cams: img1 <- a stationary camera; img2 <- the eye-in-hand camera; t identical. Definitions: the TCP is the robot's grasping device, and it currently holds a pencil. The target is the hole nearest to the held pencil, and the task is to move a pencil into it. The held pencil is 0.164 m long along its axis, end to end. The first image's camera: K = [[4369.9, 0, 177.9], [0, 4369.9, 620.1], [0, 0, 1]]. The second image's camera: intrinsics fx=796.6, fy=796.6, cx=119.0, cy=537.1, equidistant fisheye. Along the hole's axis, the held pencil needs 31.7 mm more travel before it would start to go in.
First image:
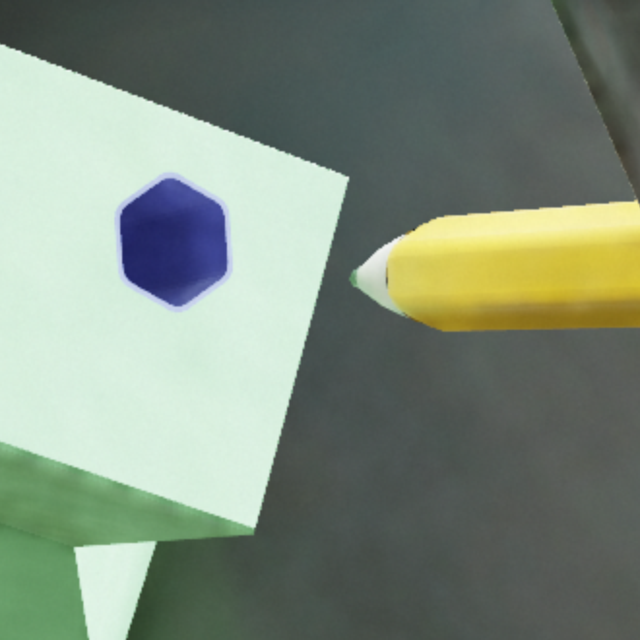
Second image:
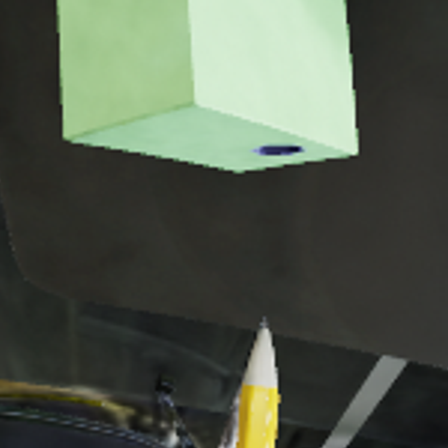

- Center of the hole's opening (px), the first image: x=174, y=242
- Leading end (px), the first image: x=353, y=278
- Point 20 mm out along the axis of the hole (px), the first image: x=288, y=216
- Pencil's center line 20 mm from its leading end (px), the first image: x=470, y=273
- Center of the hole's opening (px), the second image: x=278, y=150
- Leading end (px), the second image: x=265, y=316
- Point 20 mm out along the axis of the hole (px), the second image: x=283, y=253
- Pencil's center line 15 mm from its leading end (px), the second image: x=259, y=392
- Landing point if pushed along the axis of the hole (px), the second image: x=257, y=154
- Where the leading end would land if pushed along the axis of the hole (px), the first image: x=166, y=313
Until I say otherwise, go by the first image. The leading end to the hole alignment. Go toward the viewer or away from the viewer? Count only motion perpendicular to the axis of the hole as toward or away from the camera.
Away
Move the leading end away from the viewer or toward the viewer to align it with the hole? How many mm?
1.8 mm away
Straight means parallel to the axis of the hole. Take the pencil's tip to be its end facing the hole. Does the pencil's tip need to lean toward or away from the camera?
It needs to lean toward the camera.
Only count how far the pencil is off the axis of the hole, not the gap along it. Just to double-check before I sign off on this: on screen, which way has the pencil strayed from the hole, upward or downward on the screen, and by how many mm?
Downward, 5.2 mm
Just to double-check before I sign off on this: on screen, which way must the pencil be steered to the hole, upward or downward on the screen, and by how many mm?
Upward, 5.2 mm
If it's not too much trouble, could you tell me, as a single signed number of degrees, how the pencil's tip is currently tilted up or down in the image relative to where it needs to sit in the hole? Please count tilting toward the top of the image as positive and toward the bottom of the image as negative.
+3°
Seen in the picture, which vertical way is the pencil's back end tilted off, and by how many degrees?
Down, 3°
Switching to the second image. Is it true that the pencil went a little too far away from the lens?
Yes
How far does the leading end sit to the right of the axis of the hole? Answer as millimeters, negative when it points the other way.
-4.0
